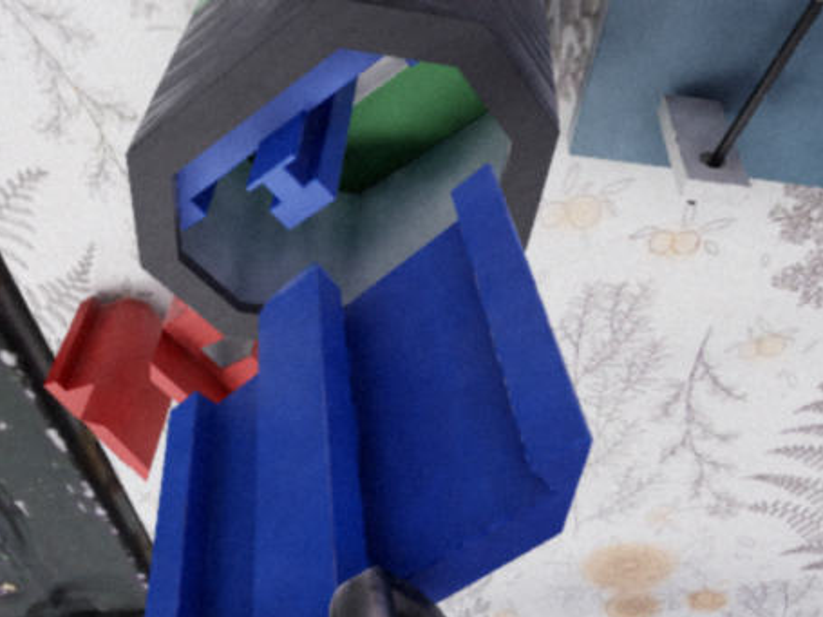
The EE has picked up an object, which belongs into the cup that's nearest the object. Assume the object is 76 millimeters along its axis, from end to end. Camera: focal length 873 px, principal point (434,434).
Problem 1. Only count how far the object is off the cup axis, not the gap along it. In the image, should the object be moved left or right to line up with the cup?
Left
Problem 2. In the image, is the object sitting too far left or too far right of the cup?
Right
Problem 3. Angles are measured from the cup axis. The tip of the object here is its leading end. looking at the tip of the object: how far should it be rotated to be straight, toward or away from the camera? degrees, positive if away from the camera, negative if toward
-6°
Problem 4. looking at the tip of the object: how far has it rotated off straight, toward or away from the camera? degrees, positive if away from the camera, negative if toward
+6°
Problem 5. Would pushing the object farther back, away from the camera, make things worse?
No
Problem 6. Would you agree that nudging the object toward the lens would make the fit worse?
Yes
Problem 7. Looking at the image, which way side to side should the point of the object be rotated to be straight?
Right
